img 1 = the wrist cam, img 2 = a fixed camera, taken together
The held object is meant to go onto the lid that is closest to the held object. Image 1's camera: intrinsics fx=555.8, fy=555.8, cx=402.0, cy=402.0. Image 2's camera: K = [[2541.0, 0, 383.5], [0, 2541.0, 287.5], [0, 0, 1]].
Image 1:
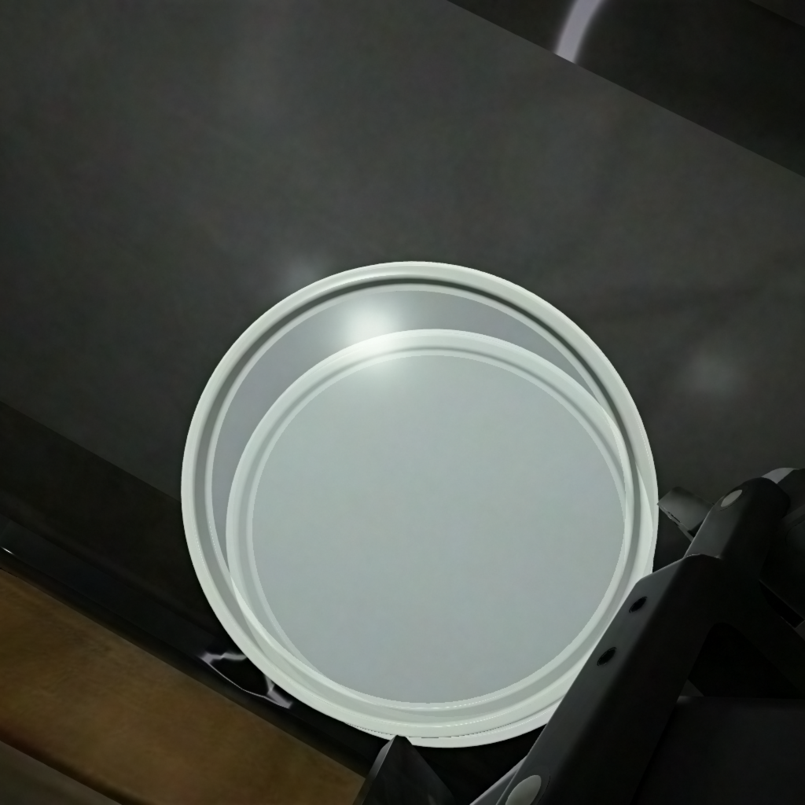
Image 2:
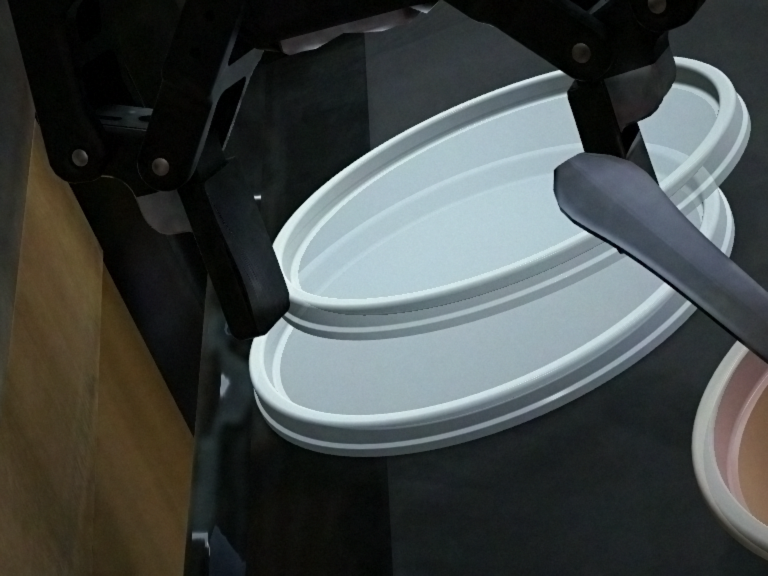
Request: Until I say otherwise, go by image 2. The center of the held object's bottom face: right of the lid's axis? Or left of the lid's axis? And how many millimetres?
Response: Right, 13.0 mm
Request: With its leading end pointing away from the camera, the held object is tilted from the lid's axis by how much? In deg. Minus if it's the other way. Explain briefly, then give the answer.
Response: If it were straight, the held object would be seen about 65° from end-on
It's seen about 69° from end-on
Its rear end leans 69 - 65 = 4° farther from the camera, so its leading end points closer to the camera
Final answer: -4
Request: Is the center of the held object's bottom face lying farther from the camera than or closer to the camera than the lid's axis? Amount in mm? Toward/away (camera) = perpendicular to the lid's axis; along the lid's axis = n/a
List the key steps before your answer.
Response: Image 2: leading end at [508, 203], lid at [478, 272]
Image 1: leading end at [407, 499], lid at [430, 548]
Let g be the gap along the axis, d the offset away from image 2's camera, and s the offset to the right in image 2
s ≈ 13.0 mm
In image 2 it looks 12.2 mm out along the axis: 0.9 g + 0.43 d - 0.01 s = 12.2
In image 1 it looks -8.0 mm across the axis (right is positive): -0.98 d + 0.22 s = -8.0
Solving: g = 8.4 mm, d = 11.1 mm
Final answer: Farther, 11.1 mm
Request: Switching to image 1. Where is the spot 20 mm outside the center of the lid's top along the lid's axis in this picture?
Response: [425, 579]
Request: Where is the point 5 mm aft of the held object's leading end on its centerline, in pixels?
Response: [404, 504]
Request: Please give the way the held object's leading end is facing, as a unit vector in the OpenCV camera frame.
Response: [0.17, -0.07, 0.98]
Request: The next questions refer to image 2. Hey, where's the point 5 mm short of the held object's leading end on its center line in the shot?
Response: [500, 185]
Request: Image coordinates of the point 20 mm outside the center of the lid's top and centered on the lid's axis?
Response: [447, 201]
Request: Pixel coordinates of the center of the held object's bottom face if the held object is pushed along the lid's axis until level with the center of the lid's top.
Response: [520, 232]
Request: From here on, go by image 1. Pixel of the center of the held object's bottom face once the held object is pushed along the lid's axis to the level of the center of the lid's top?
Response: [410, 491]
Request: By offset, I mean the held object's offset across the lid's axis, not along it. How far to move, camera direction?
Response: 14.4 mm away from the camera.
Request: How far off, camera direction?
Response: 14.4 mm too close to the camera.
